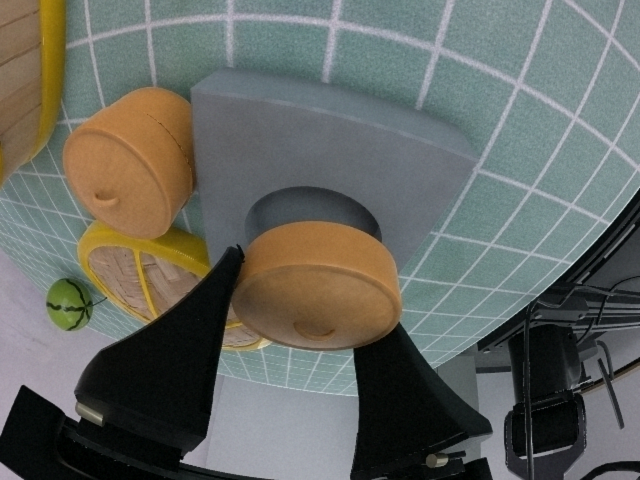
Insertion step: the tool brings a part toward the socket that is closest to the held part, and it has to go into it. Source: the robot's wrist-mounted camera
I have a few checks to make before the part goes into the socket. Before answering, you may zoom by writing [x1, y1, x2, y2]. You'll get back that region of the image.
[170, 110, 500, 440]
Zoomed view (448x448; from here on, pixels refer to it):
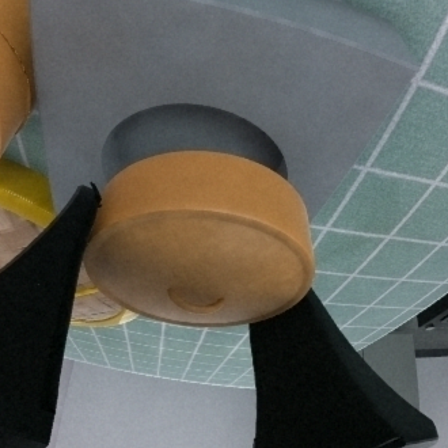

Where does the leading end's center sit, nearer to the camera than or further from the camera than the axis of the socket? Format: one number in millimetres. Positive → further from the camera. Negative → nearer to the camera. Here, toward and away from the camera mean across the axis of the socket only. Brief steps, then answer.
Leading end at [201, 230], socket at [192, 178]
Gap along the axis ≈ 21.5 mm
Pushed straight in, it lands at [208, 175]
Its miss has a component of 5.6 px nearer to the camera
Scale that way ≈ 1.98 px/mm
Offset = 5.6 / 1.98 = 2.8 mm
Answer: -2.8

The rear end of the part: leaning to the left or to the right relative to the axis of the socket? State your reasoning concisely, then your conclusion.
Leading end at [201, 230]
20 mm back along its center line: [196, 291]
If it were straight, that would be at [193, 293]
The difference has a component of 3.0 px to the right
At about 3.82 px/mm, that's 3.0 / 3.82 = 0.8 mm
Its rear end leans asin(0.8 / 20) = 2° that way, so its leading end points to the left
Answer: Right

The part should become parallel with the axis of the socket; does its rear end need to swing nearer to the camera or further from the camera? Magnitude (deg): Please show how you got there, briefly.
If it were straight, the part would be seen about 57° from end-on
It's seen about 53° from end-on
Its rear end leans 57 - 53 = 4° nearer to the camera, so its leading end points further from the camera
Answer: Further, 4°

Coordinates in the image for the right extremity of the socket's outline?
[284, 192]

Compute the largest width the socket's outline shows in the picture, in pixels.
187 px

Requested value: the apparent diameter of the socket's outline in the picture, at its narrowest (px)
125 px

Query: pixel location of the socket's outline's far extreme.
[186, 229]

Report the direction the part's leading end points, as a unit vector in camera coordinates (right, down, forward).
[0.06, -0.70, 0.71]

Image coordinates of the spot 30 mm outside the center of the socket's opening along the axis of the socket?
[179, 258]
